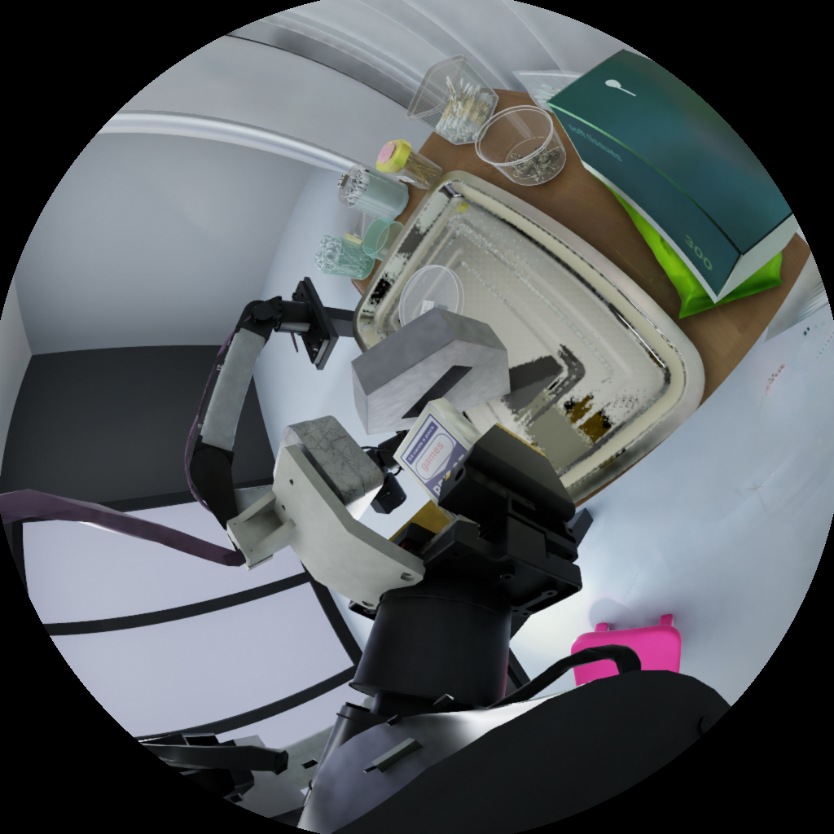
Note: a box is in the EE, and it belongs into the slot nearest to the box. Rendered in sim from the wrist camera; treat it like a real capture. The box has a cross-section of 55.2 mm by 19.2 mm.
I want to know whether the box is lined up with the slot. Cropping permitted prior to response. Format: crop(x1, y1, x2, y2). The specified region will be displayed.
crop(320, 330, 490, 500)
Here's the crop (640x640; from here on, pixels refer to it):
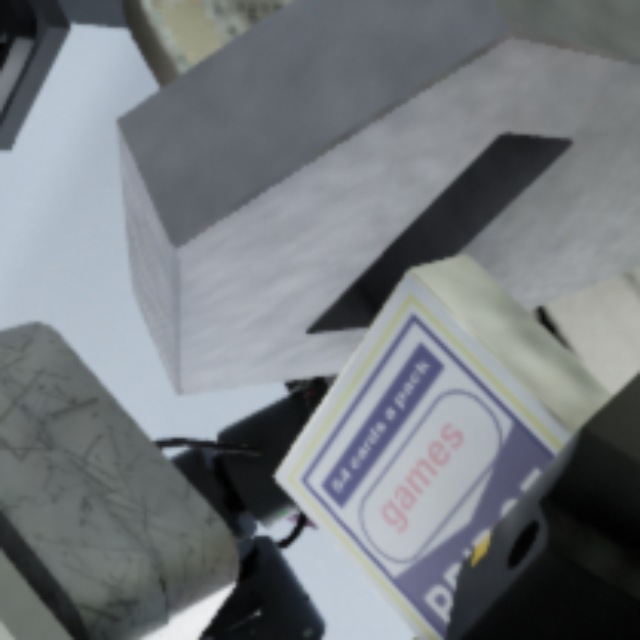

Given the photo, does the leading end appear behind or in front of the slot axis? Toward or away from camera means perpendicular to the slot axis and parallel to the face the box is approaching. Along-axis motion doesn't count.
Behind

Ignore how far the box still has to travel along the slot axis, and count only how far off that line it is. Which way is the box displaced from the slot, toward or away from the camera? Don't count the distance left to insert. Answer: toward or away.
away

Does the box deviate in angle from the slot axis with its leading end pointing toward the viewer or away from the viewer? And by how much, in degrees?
0 degrees
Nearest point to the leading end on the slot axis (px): [456, 280]
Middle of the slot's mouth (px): [434, 240]
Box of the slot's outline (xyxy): [302, 132, 577, 334]

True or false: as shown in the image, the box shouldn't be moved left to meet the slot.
True

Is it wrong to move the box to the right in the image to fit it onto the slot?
No
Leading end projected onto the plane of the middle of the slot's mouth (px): [345, 330]

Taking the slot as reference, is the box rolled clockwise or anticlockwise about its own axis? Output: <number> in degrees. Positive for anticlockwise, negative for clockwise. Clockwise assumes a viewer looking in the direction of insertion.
-1

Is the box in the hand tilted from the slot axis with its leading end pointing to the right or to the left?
Left
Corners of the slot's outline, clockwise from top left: [501, 132], [577, 140], [381, 326], [302, 334]
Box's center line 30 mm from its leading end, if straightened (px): [436, 510]
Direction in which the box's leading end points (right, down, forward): [-0.65, -0.68, 0.34]

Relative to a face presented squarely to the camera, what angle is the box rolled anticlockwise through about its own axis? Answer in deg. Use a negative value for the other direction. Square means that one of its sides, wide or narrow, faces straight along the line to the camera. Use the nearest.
36
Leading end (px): [364, 368]
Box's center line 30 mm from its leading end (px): [474, 483]
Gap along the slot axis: 8.3 mm
